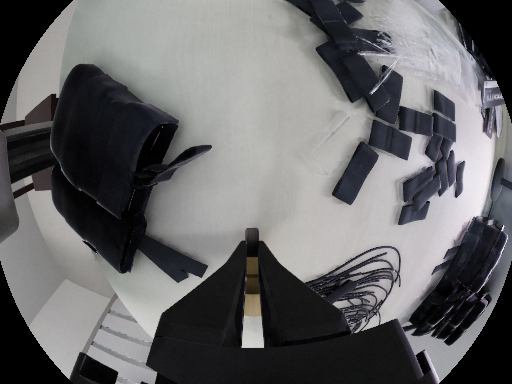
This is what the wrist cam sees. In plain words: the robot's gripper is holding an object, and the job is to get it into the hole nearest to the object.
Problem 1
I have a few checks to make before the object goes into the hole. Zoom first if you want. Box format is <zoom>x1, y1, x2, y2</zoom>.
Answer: <zoom>190, 200, 290, 300</zoom>
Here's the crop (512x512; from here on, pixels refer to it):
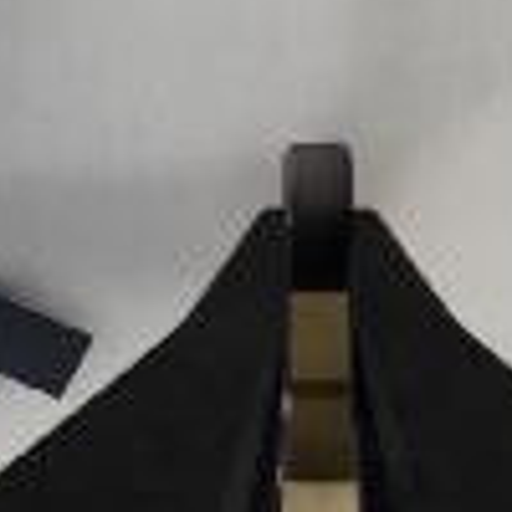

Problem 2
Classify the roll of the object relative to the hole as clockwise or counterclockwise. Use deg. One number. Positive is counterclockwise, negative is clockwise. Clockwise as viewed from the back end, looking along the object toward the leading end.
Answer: -3

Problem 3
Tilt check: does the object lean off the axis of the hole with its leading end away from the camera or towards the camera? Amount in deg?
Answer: 12 degrees towards

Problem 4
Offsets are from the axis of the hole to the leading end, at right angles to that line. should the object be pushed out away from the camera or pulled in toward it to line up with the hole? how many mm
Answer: pulled in toward the camera, 3 mm

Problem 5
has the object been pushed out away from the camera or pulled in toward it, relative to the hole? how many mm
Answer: pushed out away from the camera, 3 mm

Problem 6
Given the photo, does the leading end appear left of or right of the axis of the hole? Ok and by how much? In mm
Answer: 0 mm

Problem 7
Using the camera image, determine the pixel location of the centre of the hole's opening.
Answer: x=322, y=389

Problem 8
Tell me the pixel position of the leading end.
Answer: x=319, y=290

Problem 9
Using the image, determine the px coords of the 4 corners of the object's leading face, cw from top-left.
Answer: x=283, y=287, x=355, y=287, x=355, y=292, x=282, y=292

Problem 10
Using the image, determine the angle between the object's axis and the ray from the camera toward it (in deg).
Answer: 61

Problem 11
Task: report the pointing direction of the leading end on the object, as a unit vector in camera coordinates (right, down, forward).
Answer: [0.01, 0.99, 0.14]

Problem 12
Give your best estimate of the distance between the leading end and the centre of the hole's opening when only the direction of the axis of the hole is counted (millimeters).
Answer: 16

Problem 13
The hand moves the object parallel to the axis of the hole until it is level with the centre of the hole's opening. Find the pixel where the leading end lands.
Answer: x=321, y=373

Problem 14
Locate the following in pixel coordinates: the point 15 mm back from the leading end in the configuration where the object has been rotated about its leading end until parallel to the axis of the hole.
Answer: x=316, y=195
